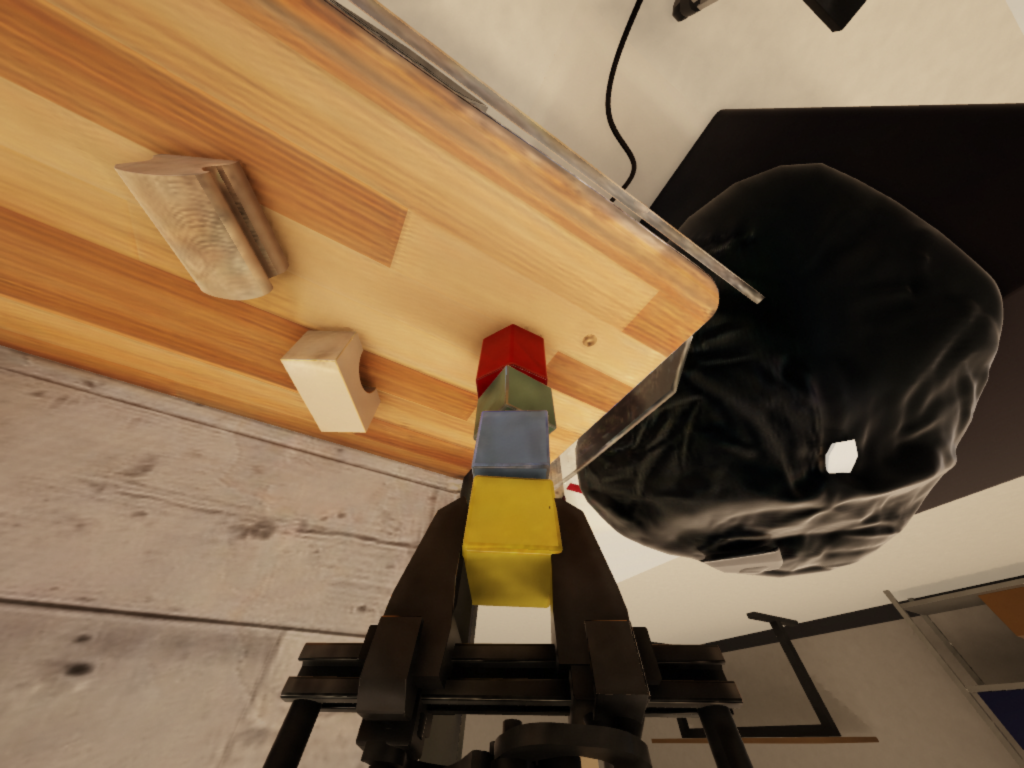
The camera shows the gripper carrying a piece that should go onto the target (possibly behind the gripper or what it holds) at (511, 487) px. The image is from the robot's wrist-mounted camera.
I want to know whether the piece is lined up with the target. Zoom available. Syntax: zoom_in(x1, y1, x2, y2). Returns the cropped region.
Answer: zoom_in(390, 460, 590, 660)
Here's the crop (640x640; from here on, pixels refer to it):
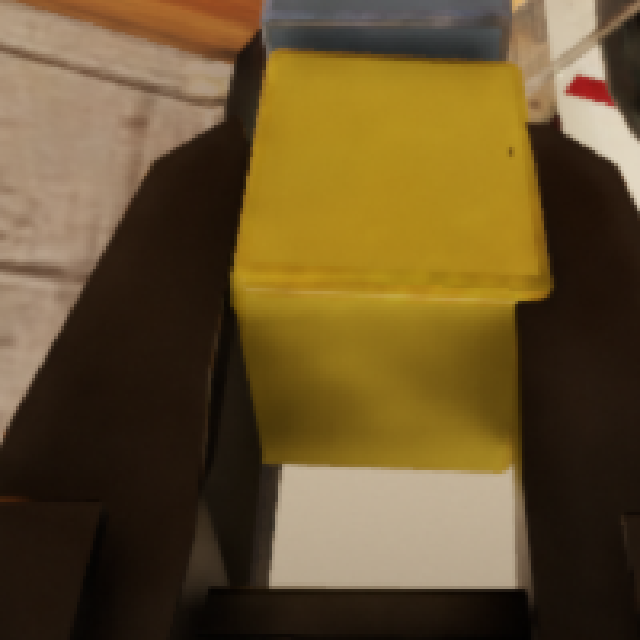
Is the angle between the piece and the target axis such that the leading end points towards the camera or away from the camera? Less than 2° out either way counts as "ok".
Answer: away
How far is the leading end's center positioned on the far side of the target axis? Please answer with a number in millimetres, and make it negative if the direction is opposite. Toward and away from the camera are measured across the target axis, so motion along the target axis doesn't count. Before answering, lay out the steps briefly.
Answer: Leading end at (386, 140), target at (388, 89)
Gap along the axis ≈ 5.6 mm
Pushed straight on, it lands at (386, 97)
Its miss has a component of 8.7 px away from the camera
Scale that way ≈ 4.28 px/mm
Offset = 8.7 / 4.28 = 2.0 mm
Answer: +2.0
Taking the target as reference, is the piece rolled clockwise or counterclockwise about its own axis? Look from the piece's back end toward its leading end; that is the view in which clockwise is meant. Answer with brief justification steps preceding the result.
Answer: Across its leading end, its midline runs from (265, 134) to (505, 147)
Matched to the target, that would run from (265, 142) to (506, 139)
So it's rolled about 5° clockwise
Answer: clockwise
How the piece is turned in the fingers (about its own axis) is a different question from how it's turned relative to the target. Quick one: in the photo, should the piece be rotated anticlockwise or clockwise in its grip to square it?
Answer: It should be rotated anticlockwise in its grip.
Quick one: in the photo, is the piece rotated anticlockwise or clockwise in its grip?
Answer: It's rotated clockwise in its grip.
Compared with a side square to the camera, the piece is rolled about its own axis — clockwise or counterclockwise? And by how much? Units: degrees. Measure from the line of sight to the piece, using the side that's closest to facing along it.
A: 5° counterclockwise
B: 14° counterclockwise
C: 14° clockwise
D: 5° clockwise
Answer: D
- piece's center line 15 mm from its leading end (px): (386, 253)
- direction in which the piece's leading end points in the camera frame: [-0.01, -0.46, 0.89]
